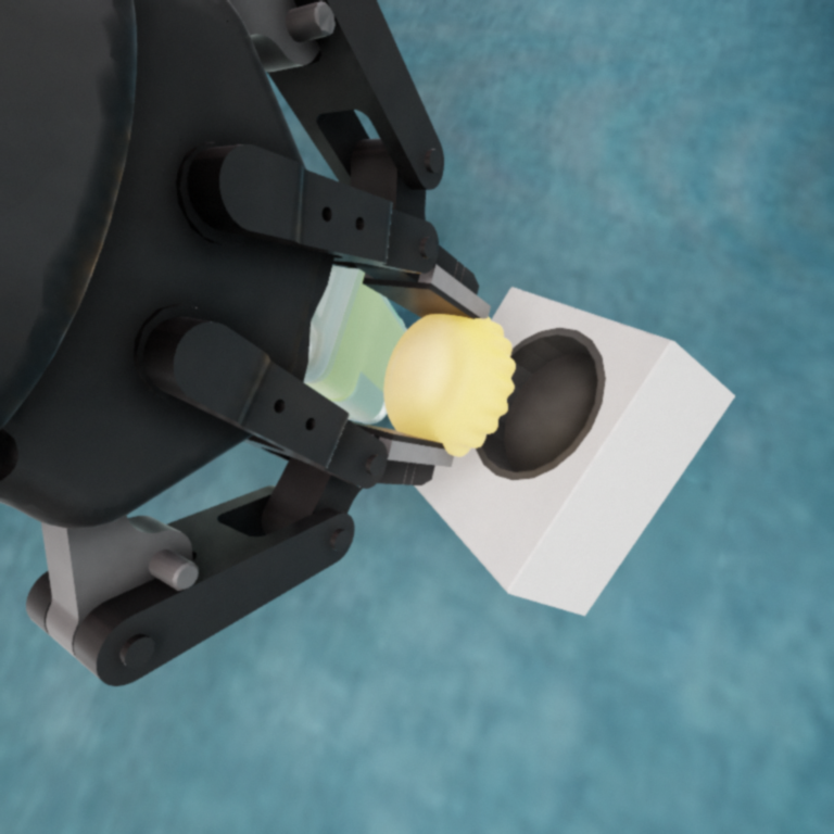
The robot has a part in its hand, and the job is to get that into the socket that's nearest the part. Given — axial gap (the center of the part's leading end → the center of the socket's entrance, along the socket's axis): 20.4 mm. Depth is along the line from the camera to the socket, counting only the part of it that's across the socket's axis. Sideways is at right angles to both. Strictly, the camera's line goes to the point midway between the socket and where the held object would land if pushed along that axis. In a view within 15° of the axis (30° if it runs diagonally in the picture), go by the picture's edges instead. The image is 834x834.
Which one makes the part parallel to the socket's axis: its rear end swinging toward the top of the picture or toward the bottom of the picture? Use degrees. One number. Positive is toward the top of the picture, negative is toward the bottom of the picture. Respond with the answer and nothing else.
8
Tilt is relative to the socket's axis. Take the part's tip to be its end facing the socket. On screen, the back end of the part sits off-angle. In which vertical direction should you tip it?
Up
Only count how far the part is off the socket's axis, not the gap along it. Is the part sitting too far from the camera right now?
Yes
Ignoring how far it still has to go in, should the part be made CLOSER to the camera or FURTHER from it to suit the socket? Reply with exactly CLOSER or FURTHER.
CLOSER
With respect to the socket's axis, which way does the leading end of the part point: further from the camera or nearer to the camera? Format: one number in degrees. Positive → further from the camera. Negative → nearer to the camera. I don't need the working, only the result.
8
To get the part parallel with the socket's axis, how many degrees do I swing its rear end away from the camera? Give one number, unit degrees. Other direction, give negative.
8
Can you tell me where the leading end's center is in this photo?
(463, 387)
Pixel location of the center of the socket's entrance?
(532, 401)
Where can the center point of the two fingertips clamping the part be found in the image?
(436, 379)
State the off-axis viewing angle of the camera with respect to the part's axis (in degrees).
47 deg
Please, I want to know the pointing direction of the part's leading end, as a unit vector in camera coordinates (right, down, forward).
[0.74, 0.20, 0.64]
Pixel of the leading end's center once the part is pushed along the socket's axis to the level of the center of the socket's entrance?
(505, 411)
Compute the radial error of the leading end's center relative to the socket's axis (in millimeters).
11.3 mm
